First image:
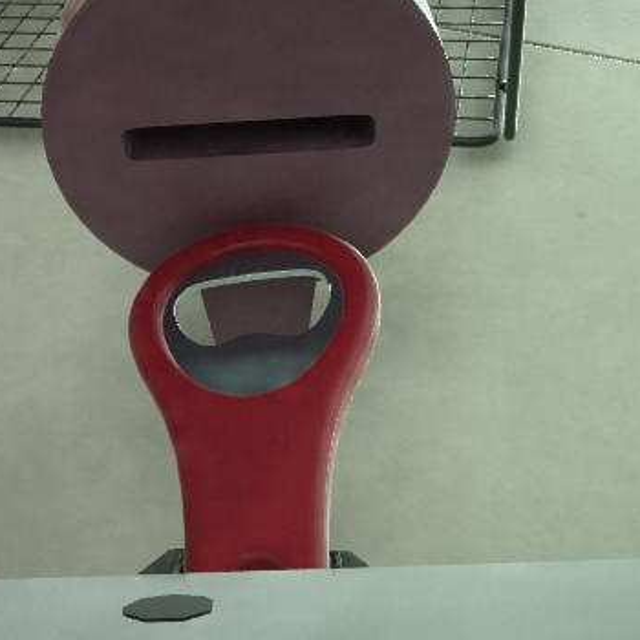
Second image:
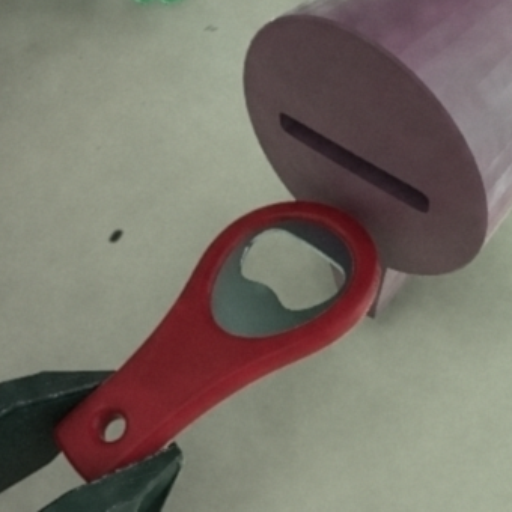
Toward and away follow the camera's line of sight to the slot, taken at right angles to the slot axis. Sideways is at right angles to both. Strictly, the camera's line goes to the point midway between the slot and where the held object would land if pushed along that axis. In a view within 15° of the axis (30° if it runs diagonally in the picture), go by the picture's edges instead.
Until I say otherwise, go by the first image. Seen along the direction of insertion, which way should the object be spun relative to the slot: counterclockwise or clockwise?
It should be spun clockwise.
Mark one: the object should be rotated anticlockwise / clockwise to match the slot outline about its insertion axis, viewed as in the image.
clockwise
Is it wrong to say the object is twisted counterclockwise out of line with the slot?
No
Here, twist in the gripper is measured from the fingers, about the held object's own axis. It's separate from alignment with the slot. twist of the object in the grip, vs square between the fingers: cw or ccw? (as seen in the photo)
ccw
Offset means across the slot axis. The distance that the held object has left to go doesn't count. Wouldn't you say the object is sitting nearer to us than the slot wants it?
No
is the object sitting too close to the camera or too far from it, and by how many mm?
too far from the camera, 21.6 mm
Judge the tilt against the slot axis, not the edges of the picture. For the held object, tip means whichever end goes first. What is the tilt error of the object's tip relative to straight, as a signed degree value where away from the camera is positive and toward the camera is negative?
-2°
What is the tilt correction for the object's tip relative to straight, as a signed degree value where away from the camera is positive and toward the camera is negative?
+2°
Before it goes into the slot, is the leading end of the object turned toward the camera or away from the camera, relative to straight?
toward
